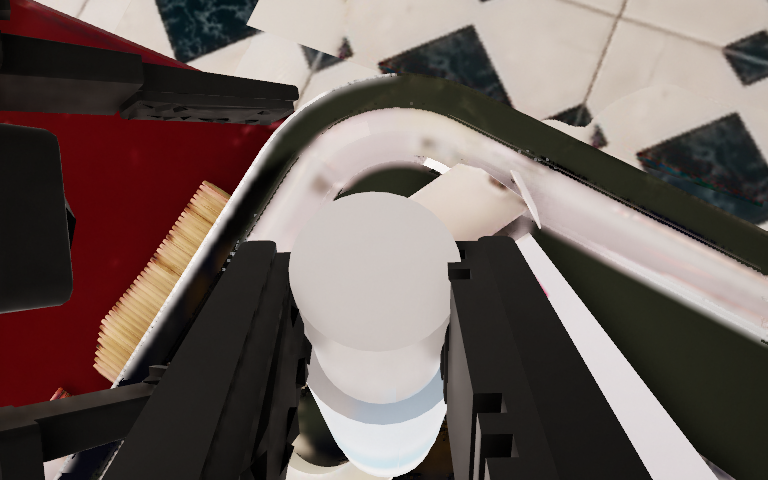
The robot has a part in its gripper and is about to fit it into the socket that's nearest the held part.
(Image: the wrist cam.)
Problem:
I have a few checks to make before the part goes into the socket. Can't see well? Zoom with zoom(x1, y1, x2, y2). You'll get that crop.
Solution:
zoom(150, 70, 560, 480)
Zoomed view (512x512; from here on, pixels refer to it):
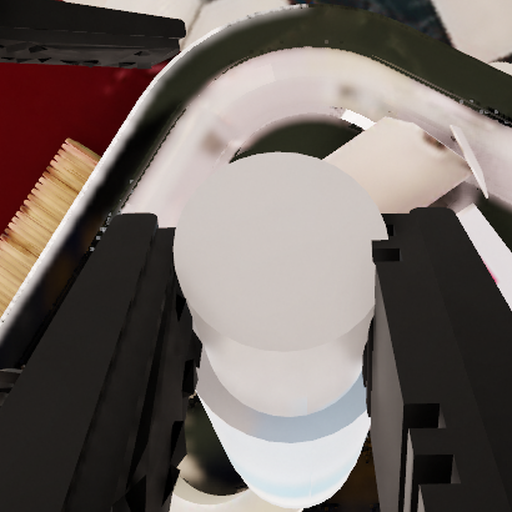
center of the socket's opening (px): (210, 433)
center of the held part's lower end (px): (293, 443)
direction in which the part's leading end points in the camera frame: [0.01, 0.43, 0.90]
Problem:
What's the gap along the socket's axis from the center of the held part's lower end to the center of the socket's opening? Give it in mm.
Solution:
Hard to tell from nearly end-on: roughly 21 to 39 mm. A side view would help.
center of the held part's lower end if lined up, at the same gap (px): (184, 439)
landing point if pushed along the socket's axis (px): (303, 436)
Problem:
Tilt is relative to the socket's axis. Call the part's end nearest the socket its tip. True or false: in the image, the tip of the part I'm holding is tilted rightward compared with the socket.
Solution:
False
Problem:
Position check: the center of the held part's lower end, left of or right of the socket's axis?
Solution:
right
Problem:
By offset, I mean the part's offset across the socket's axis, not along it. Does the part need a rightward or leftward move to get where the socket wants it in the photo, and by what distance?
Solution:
Leftward, 19.0 mm
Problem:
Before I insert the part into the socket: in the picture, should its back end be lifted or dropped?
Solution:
Dropped
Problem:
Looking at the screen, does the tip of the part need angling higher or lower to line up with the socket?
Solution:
Higher
